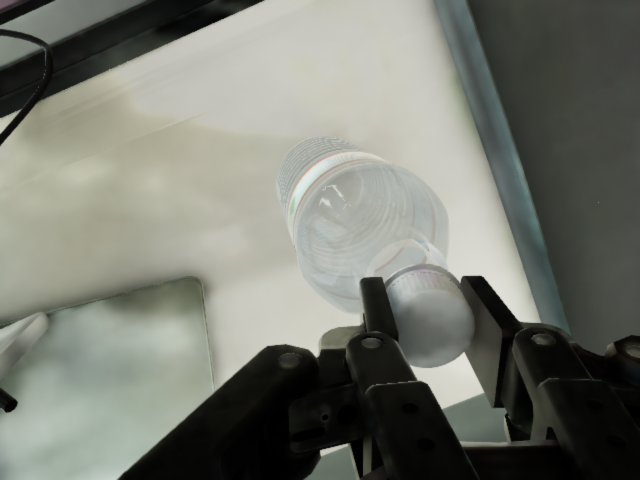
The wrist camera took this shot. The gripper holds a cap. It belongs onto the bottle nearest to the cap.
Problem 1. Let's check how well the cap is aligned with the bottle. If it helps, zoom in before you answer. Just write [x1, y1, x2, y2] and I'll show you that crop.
[300, 220, 480, 400]
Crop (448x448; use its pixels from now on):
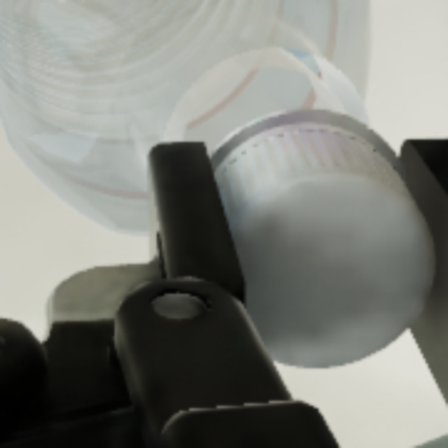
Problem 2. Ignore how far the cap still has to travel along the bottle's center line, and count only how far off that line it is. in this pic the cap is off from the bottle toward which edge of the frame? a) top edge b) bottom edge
b
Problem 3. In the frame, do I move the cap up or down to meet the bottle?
up
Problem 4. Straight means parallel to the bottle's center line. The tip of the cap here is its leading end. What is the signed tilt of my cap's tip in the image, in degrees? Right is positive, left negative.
7°
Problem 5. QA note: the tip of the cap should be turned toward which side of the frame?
Left
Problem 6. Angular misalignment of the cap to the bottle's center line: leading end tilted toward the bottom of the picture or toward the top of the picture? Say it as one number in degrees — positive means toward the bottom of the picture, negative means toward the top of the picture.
-4
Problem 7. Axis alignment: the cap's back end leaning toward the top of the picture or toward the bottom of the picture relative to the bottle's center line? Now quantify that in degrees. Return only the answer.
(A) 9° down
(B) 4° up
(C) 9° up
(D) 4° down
D
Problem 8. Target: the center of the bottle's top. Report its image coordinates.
(267, 152)
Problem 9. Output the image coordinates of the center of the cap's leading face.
(297, 209)
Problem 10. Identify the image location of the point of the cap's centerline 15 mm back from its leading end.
(322, 269)
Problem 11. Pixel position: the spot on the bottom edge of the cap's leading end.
(291, 307)
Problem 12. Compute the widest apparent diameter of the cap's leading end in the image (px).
225 px
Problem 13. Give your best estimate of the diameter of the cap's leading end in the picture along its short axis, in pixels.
197 px
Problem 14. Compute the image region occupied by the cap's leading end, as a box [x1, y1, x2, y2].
[186, 106, 409, 307]
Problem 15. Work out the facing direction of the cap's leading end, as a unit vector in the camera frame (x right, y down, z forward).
[-0.01, -0.34, 0.94]
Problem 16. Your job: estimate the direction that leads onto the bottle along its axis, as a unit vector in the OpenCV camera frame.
[-0.14, -0.26, 0.96]
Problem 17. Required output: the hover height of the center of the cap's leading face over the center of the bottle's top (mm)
3.6 mm
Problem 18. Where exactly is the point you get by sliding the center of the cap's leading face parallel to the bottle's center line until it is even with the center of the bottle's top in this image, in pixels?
(289, 199)
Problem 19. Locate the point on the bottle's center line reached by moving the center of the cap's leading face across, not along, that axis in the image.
(275, 162)
